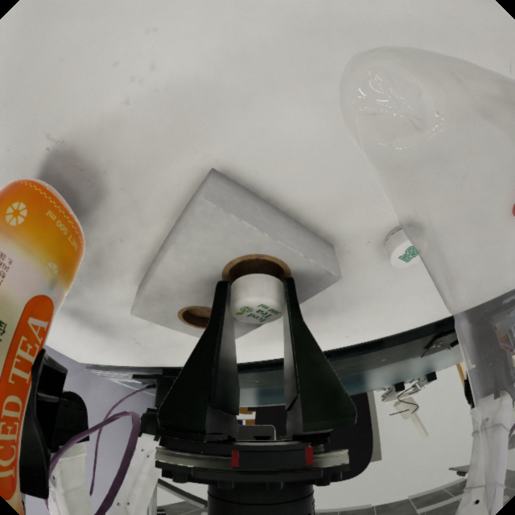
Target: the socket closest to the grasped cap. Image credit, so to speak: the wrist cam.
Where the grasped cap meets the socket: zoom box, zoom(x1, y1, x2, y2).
zoom(200, 210, 320, 330)
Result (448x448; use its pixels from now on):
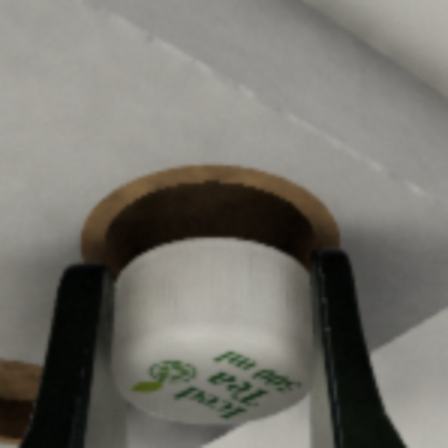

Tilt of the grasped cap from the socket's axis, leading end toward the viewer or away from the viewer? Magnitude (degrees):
toward, 1.0 deg

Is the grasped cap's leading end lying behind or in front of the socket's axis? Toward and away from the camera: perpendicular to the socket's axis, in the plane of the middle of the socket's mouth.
behind

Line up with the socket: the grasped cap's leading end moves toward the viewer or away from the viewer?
toward

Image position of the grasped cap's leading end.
(214, 296)

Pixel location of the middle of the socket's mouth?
(210, 251)

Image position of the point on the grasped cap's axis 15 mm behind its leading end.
(214, 383)

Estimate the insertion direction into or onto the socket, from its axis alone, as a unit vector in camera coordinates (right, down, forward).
[-0.01, -0.75, 0.66]

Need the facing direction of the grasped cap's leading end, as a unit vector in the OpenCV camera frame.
[0.00, -0.76, 0.65]

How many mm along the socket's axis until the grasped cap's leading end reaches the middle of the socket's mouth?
2.6 mm

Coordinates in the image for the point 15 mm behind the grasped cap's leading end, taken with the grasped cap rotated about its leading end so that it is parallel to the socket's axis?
(215, 382)

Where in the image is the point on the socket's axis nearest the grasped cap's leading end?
(210, 266)

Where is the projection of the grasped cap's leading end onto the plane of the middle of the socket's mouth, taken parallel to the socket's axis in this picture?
(214, 282)
